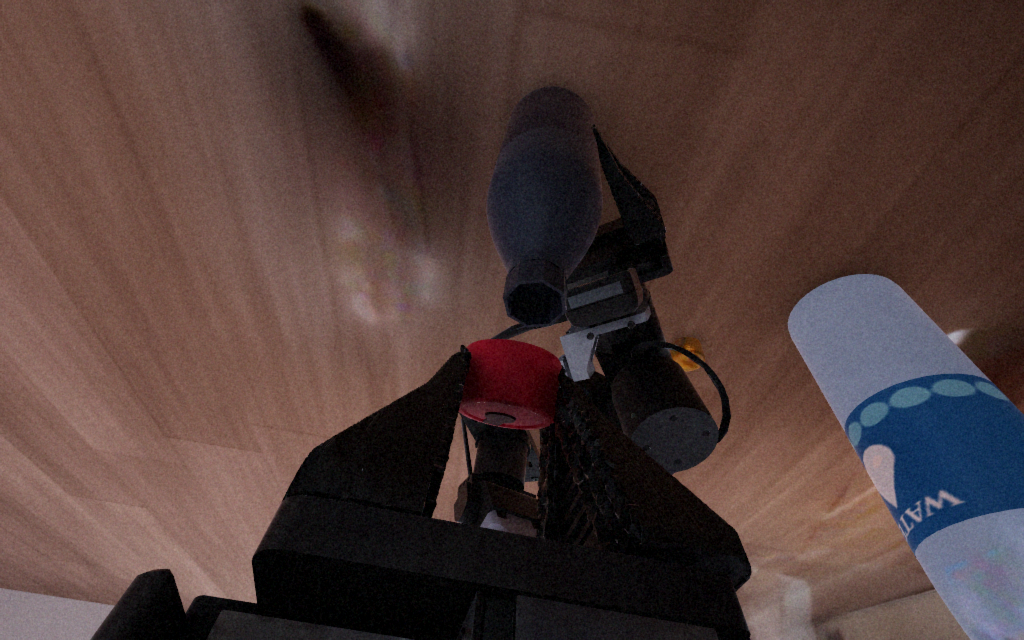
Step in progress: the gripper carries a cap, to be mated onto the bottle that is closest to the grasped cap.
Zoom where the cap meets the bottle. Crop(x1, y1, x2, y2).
crop(410, 190, 680, 460)
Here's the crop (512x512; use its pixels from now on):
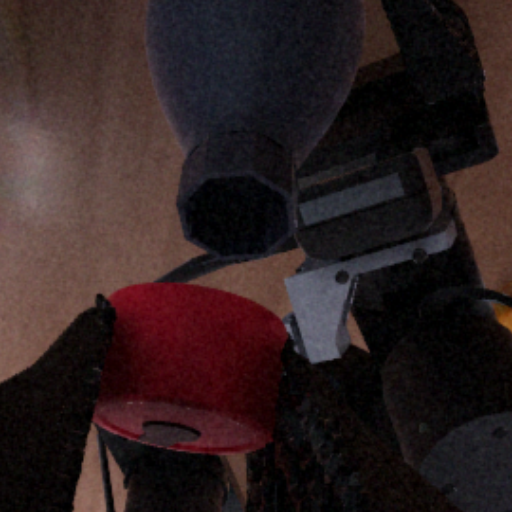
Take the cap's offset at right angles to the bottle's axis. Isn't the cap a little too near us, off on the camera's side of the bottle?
Yes
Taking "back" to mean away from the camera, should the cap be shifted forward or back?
back
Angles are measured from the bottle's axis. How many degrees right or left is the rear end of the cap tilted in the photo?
3° left.
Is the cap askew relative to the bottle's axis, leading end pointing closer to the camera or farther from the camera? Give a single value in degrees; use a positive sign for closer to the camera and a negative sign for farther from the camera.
+21
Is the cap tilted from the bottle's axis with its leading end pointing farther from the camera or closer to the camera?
closer
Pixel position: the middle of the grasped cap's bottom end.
(195, 321)
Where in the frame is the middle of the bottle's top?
(236, 217)
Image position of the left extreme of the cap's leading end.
(103, 307)
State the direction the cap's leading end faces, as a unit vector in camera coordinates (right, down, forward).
[0.16, -0.88, 0.45]
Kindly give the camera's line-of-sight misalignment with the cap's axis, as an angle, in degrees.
68 deg
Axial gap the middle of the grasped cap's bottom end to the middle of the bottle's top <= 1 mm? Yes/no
no
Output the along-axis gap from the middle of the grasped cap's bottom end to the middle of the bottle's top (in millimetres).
40.6 mm
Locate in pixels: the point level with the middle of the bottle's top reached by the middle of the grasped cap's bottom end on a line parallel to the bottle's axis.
(213, 177)
